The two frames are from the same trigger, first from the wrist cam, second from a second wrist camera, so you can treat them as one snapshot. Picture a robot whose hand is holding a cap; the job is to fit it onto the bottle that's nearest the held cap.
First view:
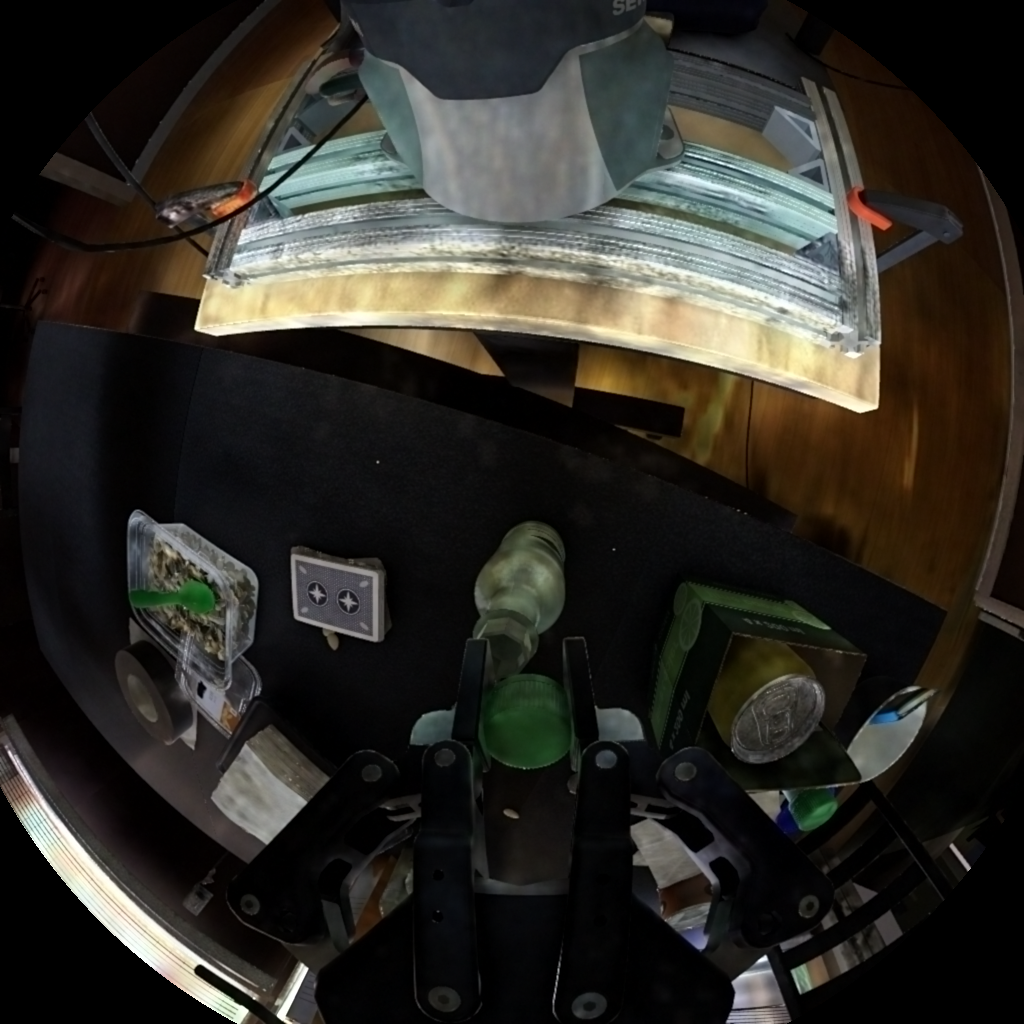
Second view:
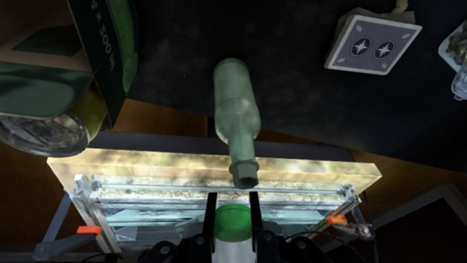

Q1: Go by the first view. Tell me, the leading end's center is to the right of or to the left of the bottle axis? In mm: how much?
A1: right, 13.5 mm

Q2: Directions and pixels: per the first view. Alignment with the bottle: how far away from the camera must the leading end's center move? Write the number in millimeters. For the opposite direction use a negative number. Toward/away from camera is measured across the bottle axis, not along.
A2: -2.1

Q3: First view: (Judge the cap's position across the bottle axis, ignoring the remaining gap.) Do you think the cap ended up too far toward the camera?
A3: No
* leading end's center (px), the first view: (528, 707)
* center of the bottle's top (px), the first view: (499, 655)
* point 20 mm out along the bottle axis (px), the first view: (490, 684)
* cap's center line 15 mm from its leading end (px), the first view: (527, 738)
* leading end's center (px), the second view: (233, 212)
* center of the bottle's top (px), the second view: (246, 183)
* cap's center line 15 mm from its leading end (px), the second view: (233, 234)
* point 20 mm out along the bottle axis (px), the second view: (249, 207)
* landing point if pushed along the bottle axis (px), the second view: (230, 181)
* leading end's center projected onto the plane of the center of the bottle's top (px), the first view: (534, 668)

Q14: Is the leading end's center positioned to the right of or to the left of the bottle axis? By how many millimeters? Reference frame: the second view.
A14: left, 12.1 mm

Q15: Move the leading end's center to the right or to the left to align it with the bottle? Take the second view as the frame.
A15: right
